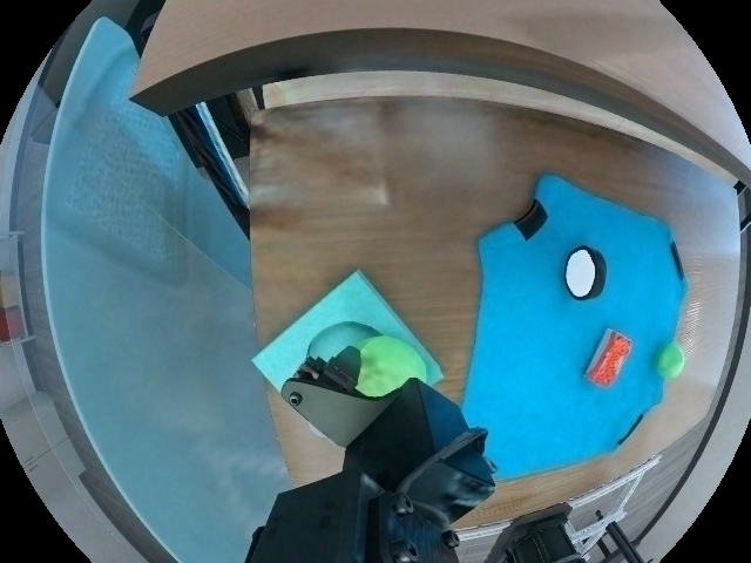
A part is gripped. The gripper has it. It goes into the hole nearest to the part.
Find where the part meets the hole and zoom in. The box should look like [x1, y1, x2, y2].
[230, 260, 520, 550]
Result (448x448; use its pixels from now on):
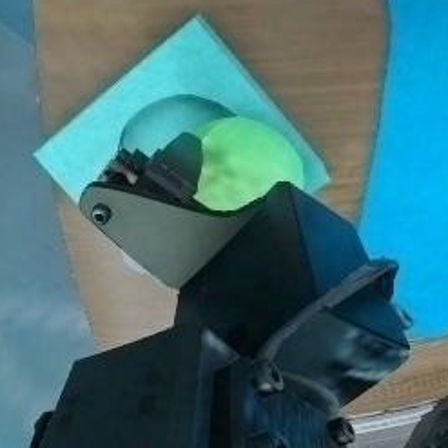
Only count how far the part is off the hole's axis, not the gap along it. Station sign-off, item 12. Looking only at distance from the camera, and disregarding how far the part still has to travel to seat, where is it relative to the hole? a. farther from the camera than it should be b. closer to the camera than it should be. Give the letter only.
a
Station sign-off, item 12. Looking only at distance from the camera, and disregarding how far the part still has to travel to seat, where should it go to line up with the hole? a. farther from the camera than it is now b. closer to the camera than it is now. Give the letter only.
b
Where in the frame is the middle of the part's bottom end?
x=232, y=182
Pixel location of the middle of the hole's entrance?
x=186, y=165
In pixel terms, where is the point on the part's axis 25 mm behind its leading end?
x=231, y=209
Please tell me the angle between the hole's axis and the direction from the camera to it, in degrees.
26°
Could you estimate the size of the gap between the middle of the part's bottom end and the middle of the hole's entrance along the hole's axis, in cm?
0.27 cm
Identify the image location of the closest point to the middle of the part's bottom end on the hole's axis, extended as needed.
x=185, y=168
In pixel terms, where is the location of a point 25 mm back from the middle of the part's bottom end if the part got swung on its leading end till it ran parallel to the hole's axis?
x=231, y=211
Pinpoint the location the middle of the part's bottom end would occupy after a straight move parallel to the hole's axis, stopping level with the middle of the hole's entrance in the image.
x=232, y=180
